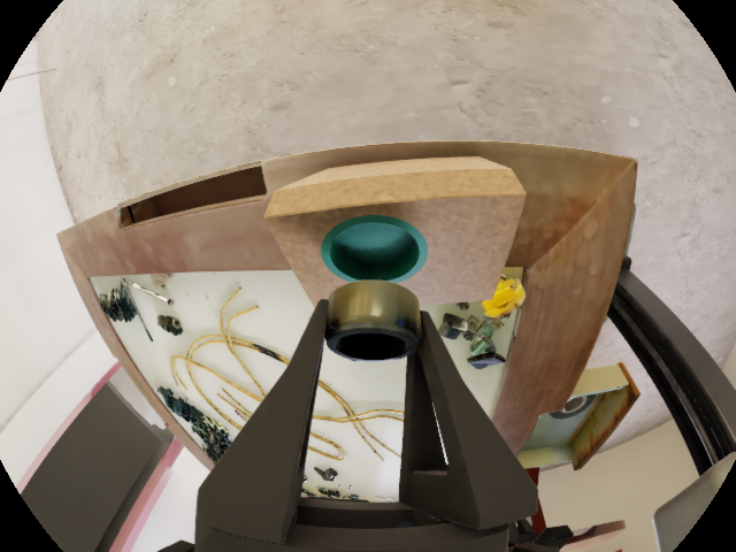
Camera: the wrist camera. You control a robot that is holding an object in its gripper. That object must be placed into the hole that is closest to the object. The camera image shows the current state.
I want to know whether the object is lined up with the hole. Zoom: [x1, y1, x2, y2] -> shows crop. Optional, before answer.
[220, 210, 430, 420]
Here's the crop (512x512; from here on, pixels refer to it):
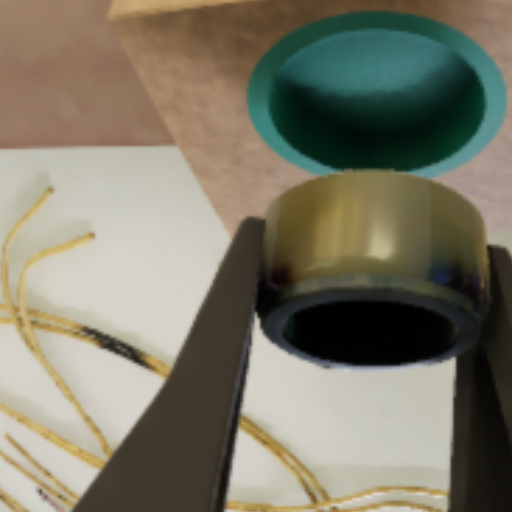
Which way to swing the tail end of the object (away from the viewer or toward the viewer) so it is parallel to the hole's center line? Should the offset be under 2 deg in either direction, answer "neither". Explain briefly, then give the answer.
If it were straight, the object would be seen about 59° from end-on
It's seen about 59° from end-on
Its tail end leans 59 - 59 = 0°
=> neither
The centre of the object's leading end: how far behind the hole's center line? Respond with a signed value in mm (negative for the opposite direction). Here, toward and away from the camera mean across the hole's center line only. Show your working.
Leading end at (373, 231), hole at (376, 110)
Gap along the axis ≈ 20.3 mm
Pushed straight in, it lands at (375, 131)
Its miss has a component of 20.7 px away from the viewer
Scale that way ≈ 3.75 px/mm
Offset = 20.7 / 3.75 = 5.5 mm
=> +5.5
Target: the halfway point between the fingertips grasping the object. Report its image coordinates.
(371, 248)
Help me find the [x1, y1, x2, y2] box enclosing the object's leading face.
[262, 165, 485, 281]
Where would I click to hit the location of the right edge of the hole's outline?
(485, 112)
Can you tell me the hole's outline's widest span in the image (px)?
218
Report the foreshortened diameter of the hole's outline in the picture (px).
145
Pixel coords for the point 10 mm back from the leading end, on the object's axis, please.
(371, 288)
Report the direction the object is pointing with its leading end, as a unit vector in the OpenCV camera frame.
[0.04, -0.80, 0.59]
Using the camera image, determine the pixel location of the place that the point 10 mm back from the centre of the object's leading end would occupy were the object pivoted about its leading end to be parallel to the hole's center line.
(372, 288)
